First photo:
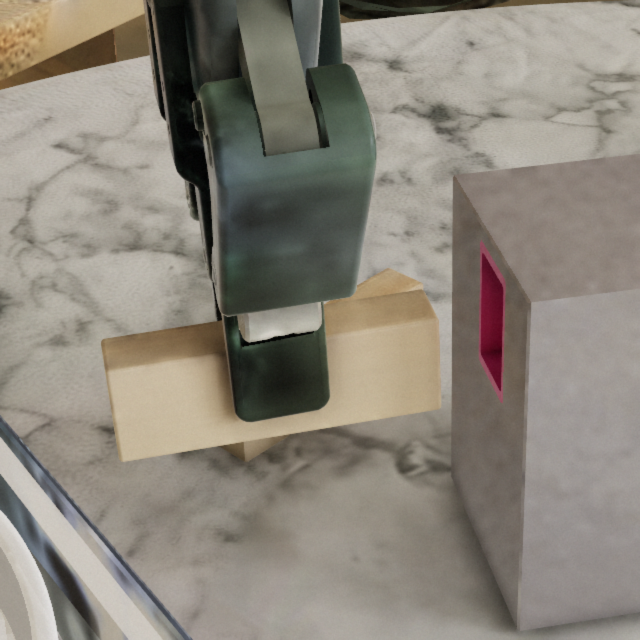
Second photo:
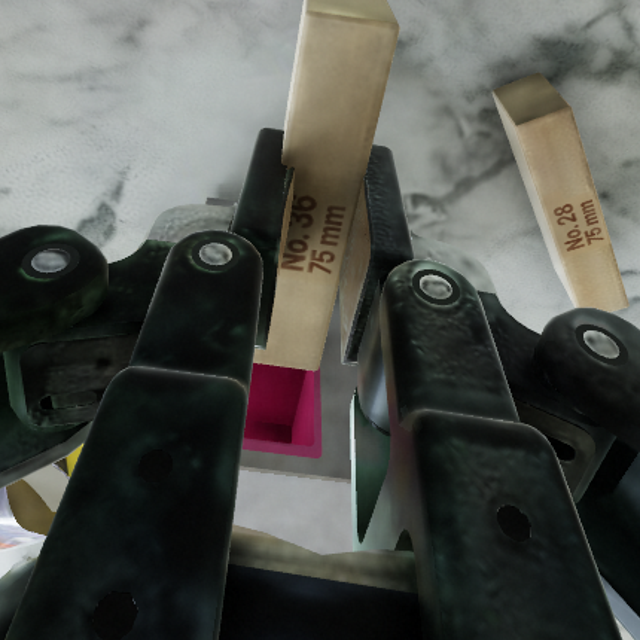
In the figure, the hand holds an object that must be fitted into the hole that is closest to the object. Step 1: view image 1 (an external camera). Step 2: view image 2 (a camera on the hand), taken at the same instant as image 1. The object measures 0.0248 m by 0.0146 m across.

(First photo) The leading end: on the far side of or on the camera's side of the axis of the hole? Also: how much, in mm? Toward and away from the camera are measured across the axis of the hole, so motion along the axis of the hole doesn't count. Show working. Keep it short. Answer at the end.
The first photo: leading end at x=433, y=348, hole at x=491, y=321
The second photo: leading end at x=286, y=324, hole at x=276, y=384
Let g be the gap along the axis, d the offset away from the first photo's camera, and s the offset downward in the first photo
s ≈ 4.4 mm
In the first photo it looks 14.1 mm out along the axis: 0.97 g + 0.24 d = 14.1
In the second photo it looks -0.7 mm across the axis (right is positive): 0.77 d - 0.64 s = -0.7
Solving: g = 13.9 mm, d = 2.7 mm
Answer: 2.7 mm to the far side
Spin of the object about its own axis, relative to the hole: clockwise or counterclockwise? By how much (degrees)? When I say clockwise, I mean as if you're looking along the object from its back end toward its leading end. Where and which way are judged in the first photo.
1° clockwise
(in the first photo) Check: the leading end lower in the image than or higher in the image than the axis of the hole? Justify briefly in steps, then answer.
Leading end at x=433, y=348, hole at x=491, y=321
Gap along the axis ≈ 13.8 mm
Pushed straight in, it lands at x=491, y=341
Its miss has a component of 19.2 px down in the image
Scale that way ≈ 4.33 px/mm
Offset = 19.2 / 4.33 = 4.4 mm
Answer: Lower
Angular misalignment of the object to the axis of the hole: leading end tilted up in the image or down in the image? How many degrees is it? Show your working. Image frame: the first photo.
Leading end at x=433, y=348
50 mm back along its center line: x=219, y=383
If it were straight, that would be at x=218, y=376
The difference has a component of 6.6 px down in the image
At about 4.42 px/mm, that's 6.6 / 4.42 = 1.5 mm
Its back end leans asin(1.5 / 50) = 2° that way, so its leading end points up in the image
Answer: 2° up
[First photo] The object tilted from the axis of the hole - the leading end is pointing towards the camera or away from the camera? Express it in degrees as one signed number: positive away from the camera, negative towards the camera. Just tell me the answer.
0
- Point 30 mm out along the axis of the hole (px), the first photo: x=363, y=338
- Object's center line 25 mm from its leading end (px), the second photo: x=303, y=236
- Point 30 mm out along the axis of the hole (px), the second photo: x=297, y=288
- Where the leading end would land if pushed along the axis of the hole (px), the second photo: x=277, y=365
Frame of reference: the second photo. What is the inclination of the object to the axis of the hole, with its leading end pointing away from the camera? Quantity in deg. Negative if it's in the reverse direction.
-1
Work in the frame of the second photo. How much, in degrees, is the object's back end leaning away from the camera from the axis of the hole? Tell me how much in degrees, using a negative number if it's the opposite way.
1
